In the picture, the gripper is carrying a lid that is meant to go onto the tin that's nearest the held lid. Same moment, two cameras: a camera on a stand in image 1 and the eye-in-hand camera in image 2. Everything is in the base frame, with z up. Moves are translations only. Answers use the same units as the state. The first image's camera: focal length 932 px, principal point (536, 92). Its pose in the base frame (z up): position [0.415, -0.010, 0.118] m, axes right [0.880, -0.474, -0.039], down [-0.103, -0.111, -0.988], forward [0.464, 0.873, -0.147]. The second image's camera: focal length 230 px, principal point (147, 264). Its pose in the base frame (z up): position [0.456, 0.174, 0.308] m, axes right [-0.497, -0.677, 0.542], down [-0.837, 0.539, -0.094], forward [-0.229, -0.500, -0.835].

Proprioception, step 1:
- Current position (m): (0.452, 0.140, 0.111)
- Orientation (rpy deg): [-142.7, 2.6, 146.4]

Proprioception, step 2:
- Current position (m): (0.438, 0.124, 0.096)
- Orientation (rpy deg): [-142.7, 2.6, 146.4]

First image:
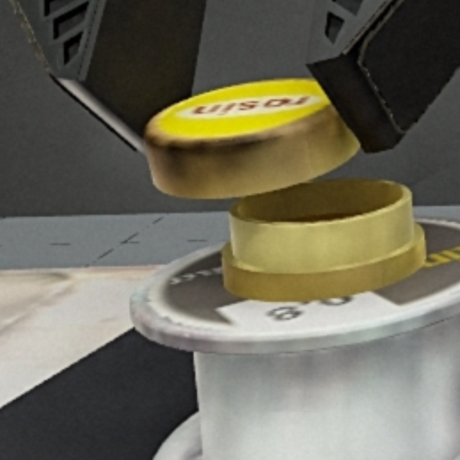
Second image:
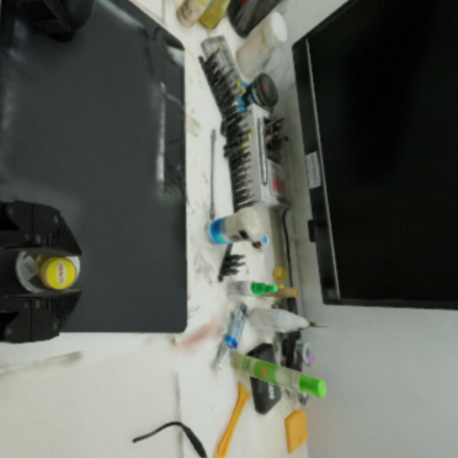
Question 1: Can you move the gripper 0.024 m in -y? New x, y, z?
(0.438, 0.100, 0.096)
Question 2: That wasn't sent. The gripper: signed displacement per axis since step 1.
(-0.014, -0.016, -0.015)
